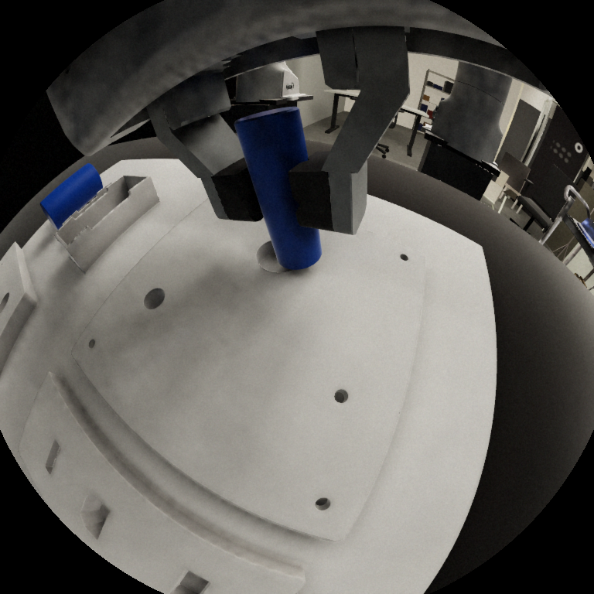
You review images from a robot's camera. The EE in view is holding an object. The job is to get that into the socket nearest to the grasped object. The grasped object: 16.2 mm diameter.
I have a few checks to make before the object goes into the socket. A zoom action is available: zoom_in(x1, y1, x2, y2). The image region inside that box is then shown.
zoom_in(120, 70, 390, 340)
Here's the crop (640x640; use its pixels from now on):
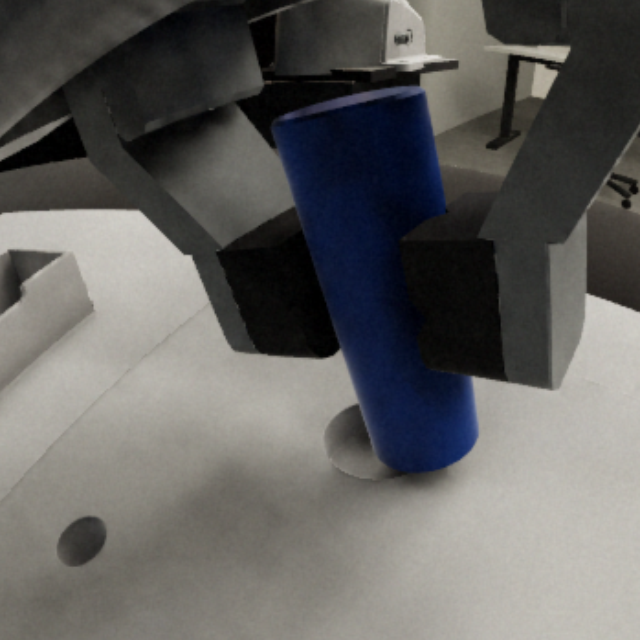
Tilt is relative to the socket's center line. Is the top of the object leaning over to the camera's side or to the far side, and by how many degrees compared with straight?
To the far side, 4 degrees.
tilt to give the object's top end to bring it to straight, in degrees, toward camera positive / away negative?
+4°
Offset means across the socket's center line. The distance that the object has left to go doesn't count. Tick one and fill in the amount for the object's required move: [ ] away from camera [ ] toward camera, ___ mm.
Away from camera, 2 mm
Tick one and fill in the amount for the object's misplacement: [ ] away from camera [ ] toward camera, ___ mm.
Toward camera, 2 mm
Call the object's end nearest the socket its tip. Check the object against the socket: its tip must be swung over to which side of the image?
Left
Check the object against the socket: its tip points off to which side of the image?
Right
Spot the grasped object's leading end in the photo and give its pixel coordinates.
(425, 436)
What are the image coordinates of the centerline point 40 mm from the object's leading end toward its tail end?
(364, 174)
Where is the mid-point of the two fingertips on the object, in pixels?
(403, 349)
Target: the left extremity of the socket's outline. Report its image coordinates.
(323, 436)
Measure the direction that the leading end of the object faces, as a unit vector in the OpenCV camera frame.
[0.17, 0.60, 0.78]
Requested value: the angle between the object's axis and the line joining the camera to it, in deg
49°
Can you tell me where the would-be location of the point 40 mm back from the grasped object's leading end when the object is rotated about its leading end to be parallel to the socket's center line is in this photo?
(444, 175)
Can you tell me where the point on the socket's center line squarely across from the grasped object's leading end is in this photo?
(378, 427)
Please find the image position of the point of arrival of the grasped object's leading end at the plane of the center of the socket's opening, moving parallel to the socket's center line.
(425, 445)
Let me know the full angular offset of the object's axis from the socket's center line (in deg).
13°
